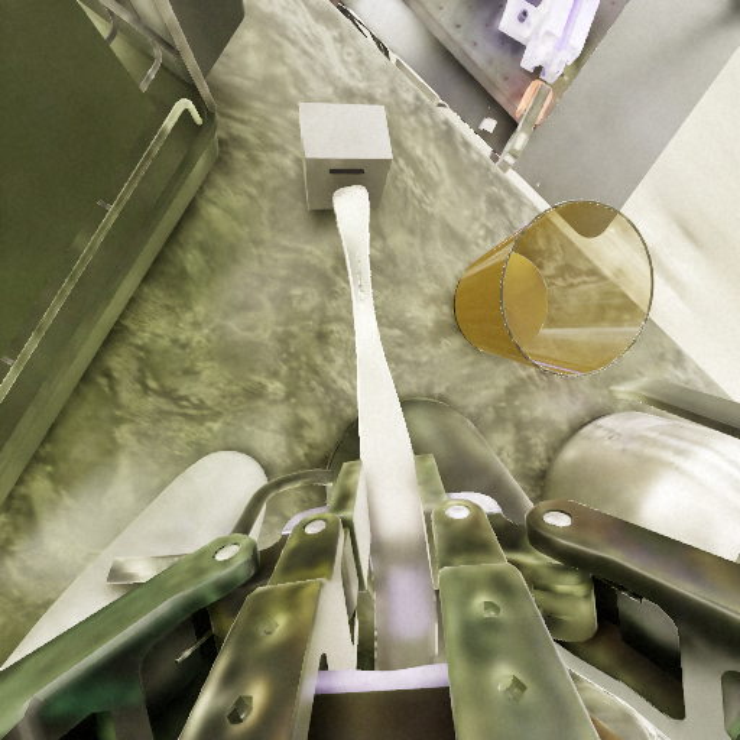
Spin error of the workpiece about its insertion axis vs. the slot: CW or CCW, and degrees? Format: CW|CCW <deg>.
CCW 13.8
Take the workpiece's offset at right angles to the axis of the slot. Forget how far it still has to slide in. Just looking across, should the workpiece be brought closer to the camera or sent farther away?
farther away
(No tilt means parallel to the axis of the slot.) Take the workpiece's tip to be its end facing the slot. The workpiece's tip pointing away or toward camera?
away
